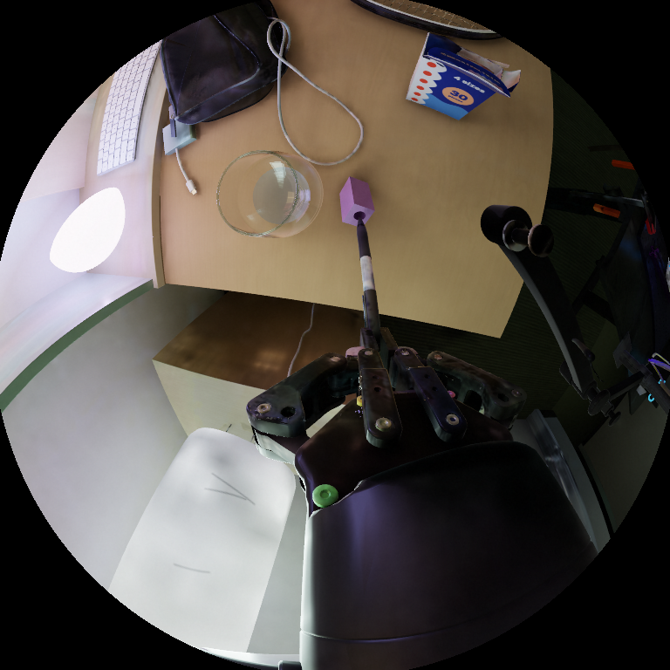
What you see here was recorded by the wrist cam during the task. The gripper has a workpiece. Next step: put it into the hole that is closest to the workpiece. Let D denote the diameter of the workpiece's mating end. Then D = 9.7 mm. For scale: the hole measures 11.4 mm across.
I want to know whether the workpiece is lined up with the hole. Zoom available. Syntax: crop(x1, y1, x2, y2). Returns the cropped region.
crop(310, 180, 410, 280)
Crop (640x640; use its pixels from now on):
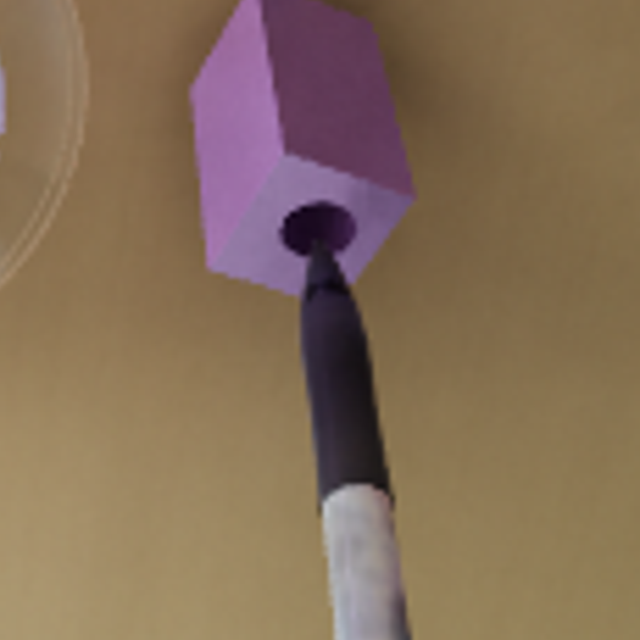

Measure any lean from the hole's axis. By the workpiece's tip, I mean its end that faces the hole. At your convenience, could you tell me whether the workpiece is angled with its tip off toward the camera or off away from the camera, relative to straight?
Toward

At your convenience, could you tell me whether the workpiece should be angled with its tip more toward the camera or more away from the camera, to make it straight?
Away
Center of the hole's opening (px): (318,230)
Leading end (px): (318,241)
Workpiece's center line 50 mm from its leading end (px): (357,503)
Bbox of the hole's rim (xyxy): [280, 202, 356, 258]
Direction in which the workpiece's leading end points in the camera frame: [-0.04, -0.95, 0.32]
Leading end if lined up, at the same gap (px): (320,240)
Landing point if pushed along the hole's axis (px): (317,232)
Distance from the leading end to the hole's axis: 0 mm
